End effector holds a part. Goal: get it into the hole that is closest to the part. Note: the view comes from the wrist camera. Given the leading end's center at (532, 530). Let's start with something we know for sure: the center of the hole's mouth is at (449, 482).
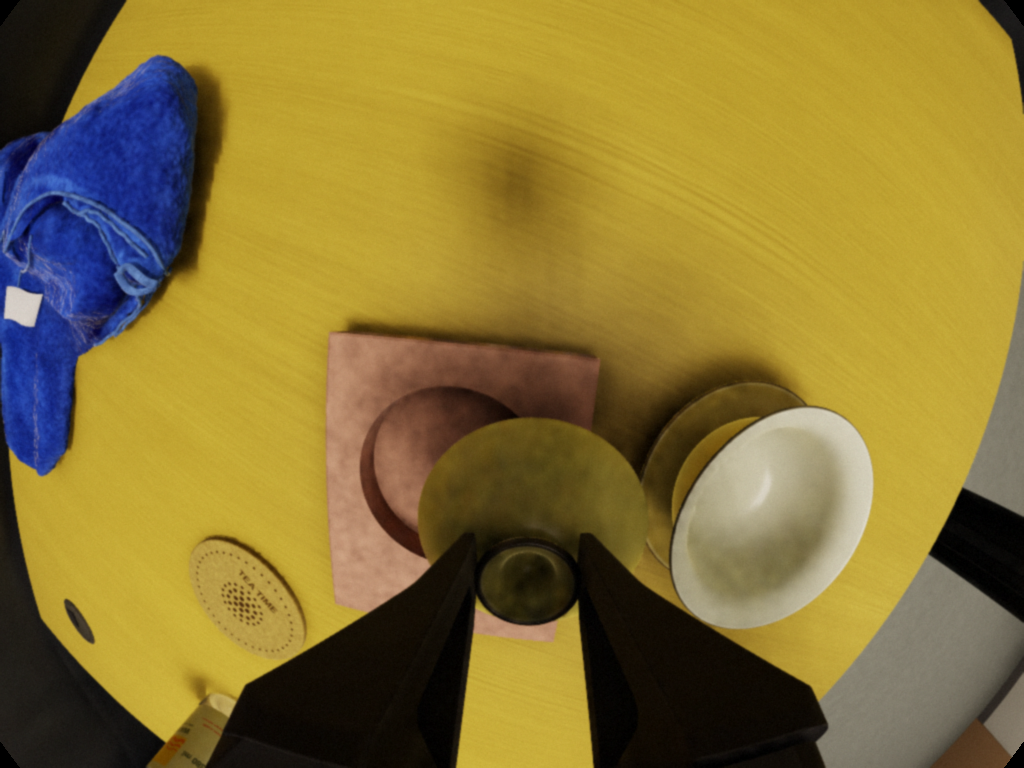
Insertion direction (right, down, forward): [0.07, -0.14, 0.99]
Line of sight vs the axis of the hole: 24°
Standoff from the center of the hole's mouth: 35.0 mm
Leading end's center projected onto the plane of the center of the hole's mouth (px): (534, 490)
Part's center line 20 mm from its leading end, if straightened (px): (530, 561)

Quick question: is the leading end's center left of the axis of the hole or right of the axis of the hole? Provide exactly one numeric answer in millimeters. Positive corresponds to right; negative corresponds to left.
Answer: 33.8

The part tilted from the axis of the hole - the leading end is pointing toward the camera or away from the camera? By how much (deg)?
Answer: 0°
